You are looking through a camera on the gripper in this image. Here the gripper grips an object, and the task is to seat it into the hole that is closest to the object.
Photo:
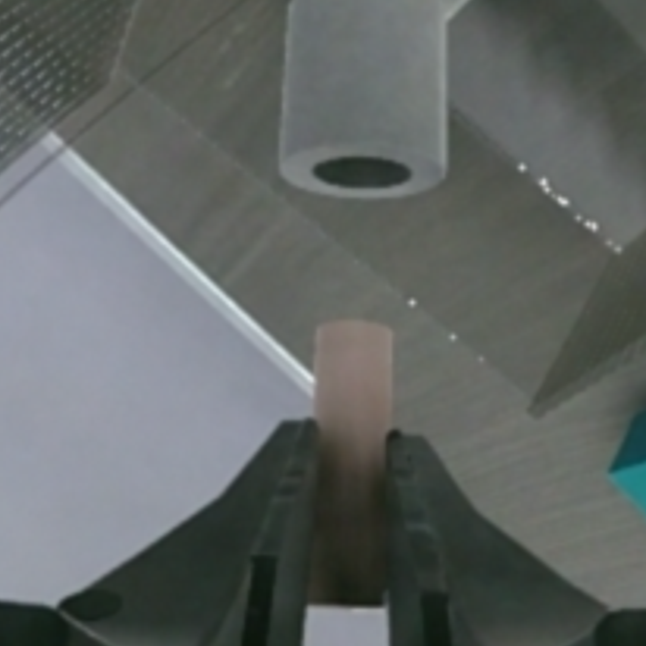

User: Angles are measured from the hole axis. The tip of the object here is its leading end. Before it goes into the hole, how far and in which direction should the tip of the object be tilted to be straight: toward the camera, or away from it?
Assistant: 8° toward the camera
